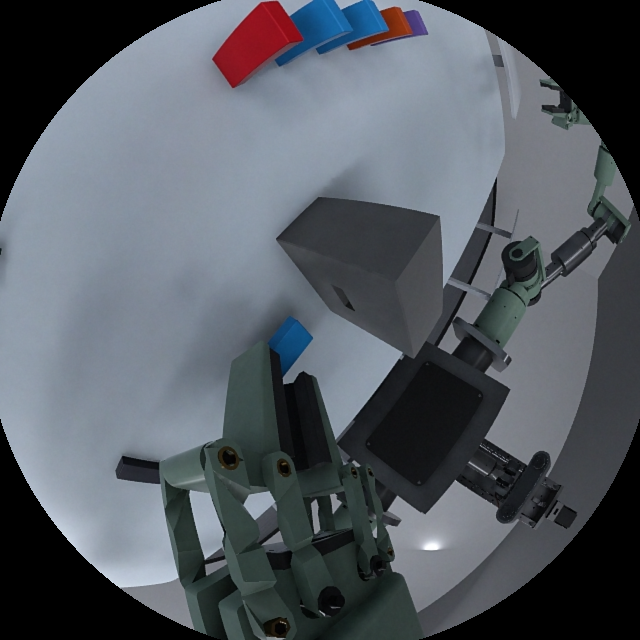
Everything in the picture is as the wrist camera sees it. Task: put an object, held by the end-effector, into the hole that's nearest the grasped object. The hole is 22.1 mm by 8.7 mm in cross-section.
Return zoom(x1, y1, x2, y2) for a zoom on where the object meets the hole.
zoom(250, 230, 390, 370)
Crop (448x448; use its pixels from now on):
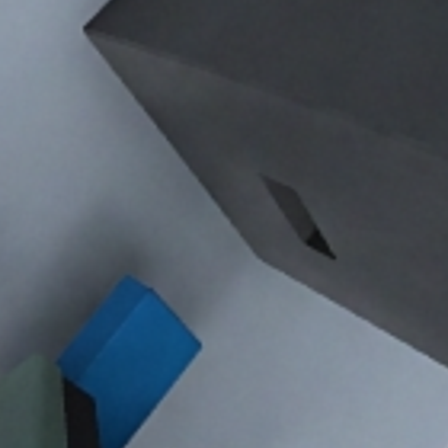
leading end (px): (167, 310)
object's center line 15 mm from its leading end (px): (112, 379)
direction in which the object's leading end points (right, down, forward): [0.60, -0.77, 0.21]
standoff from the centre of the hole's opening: 25 mm
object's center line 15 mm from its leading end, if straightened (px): (112, 379)
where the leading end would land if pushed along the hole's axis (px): (257, 198)
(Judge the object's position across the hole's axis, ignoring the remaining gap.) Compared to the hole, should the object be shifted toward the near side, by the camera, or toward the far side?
Toward the near side, 7 mm.
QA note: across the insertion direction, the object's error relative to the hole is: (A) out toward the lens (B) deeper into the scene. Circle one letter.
B
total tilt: 4°
